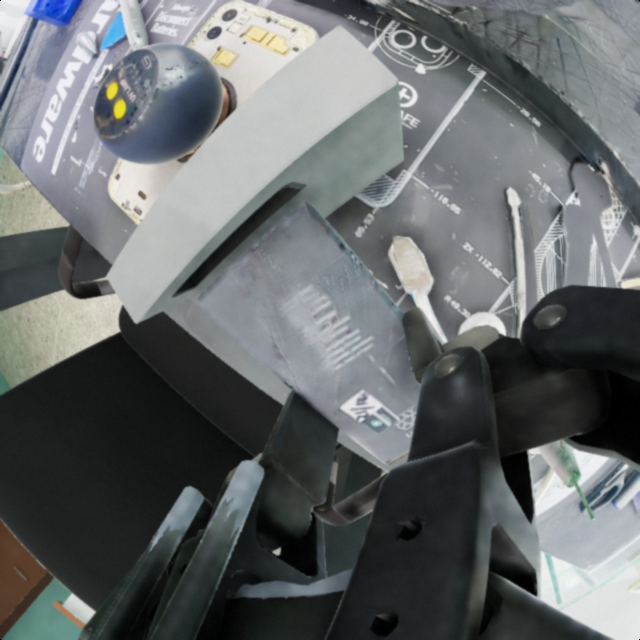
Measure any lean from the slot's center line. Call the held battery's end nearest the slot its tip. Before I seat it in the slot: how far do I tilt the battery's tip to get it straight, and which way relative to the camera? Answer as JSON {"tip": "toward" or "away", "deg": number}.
{"tip": "away", "deg": 12}
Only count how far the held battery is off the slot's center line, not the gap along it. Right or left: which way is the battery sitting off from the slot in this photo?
right
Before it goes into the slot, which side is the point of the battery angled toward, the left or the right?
It's angled toward the left.
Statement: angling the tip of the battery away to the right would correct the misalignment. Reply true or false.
true
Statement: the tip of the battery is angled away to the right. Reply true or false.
false
